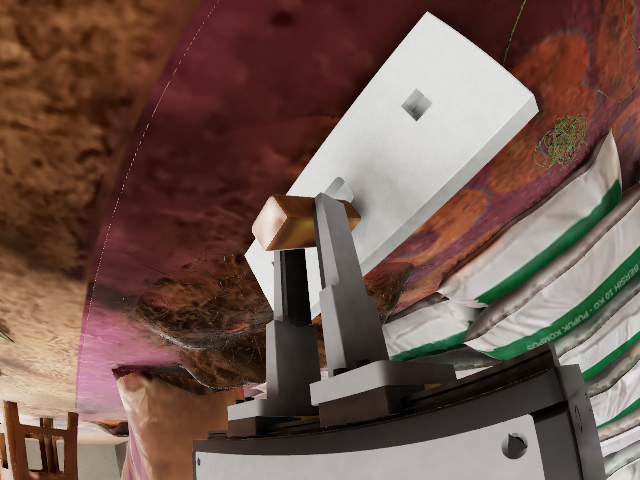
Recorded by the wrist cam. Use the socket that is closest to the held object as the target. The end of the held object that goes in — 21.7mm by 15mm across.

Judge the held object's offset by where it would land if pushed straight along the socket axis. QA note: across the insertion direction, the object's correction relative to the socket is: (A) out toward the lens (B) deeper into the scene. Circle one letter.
B
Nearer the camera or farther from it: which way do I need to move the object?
Farther from it.
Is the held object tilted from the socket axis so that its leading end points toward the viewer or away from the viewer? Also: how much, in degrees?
2° away
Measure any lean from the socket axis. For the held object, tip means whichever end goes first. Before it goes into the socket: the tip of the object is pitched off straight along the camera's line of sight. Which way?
Away from the lens
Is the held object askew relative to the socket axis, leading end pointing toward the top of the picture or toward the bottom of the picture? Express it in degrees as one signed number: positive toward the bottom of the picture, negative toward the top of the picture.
+4
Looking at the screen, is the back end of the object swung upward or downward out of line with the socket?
upward
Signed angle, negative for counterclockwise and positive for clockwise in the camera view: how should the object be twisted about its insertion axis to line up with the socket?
6°
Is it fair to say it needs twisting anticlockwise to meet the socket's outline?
No
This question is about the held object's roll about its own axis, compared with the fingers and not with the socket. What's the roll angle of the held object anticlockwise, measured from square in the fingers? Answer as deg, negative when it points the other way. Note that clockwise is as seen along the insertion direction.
+13
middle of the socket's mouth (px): x=334, y=199
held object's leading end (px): x=345, y=222
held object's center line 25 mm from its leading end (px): x=313, y=223
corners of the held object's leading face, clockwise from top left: x=348, y=199, x=364, y=218, x=341, y=245, x=327, y=227
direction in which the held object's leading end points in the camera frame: [0.65, -0.05, 0.76]
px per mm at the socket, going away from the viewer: 1.4
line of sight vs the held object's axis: 36°
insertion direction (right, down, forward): [0.68, -0.11, 0.73]
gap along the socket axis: 2 mm
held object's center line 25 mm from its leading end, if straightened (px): x=312, y=226
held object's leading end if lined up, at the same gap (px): x=332, y=199
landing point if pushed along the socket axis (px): x=348, y=222
